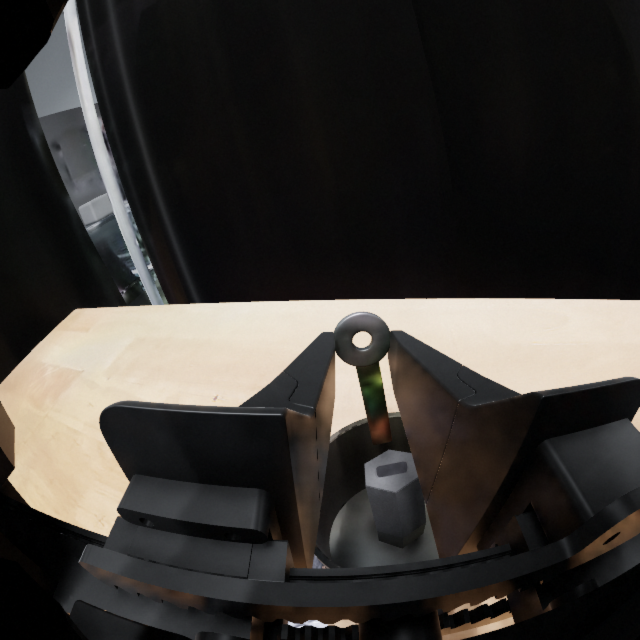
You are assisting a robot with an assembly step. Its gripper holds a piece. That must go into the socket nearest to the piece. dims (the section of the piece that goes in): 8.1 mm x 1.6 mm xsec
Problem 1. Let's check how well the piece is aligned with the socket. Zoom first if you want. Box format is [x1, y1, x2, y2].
[310, 370, 470, 530]
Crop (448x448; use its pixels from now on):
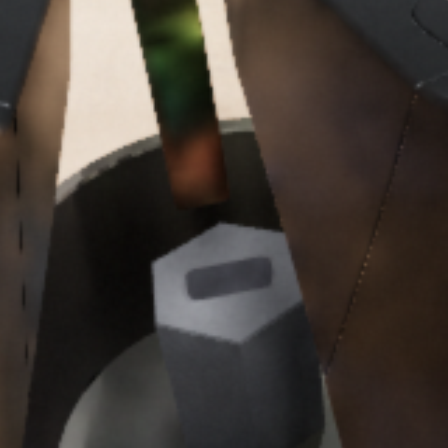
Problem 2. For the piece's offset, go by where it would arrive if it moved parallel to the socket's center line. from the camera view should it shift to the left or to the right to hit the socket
to the right
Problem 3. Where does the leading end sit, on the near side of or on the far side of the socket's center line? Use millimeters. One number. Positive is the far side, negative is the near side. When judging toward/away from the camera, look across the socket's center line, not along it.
-2.6
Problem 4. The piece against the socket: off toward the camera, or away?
toward the camera
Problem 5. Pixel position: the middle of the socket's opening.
(229, 278)
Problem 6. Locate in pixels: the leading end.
(203, 205)
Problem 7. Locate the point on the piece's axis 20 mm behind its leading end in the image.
(181, 93)
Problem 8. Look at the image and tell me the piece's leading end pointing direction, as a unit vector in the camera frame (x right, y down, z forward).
[0.24, 0.92, 0.30]
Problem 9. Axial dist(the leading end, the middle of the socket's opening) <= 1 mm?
no
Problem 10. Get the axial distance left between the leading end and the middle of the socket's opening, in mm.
18.3
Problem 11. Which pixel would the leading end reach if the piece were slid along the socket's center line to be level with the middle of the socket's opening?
(220, 291)
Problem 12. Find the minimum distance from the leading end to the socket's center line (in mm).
3.1
